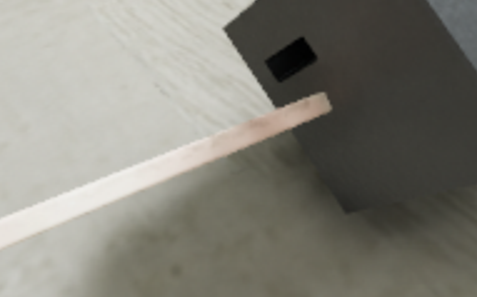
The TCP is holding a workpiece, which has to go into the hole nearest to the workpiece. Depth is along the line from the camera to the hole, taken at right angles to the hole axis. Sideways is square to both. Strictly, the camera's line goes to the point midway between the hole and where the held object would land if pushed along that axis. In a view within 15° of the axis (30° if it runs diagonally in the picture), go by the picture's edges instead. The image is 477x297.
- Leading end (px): [318, 105]
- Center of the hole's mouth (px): [290, 60]
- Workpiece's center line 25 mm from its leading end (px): [212, 148]
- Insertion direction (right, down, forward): [0.73, -0.43, 0.54]
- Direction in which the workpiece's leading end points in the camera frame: [0.78, -0.20, 0.60]
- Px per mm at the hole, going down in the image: 5.3
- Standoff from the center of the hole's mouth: 1.7 mm
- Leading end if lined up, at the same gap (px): [284, 64]
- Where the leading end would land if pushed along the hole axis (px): [324, 100]
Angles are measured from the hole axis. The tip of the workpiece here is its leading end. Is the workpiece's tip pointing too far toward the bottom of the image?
Yes
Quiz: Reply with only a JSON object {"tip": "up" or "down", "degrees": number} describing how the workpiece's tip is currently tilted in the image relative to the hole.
{"tip": "down", "degrees": 12}
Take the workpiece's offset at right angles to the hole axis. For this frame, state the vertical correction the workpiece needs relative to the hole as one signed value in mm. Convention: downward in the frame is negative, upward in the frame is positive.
+9.9 mm
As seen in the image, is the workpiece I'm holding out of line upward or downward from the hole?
downward
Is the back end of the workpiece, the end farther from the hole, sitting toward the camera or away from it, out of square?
Toward the camera
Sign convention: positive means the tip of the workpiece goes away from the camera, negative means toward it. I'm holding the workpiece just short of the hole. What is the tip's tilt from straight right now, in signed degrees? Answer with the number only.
7
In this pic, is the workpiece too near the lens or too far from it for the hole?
Too near
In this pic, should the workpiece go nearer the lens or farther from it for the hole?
Farther
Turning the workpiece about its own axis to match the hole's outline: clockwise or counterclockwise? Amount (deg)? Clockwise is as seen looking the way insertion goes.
Counterclockwise, 2°
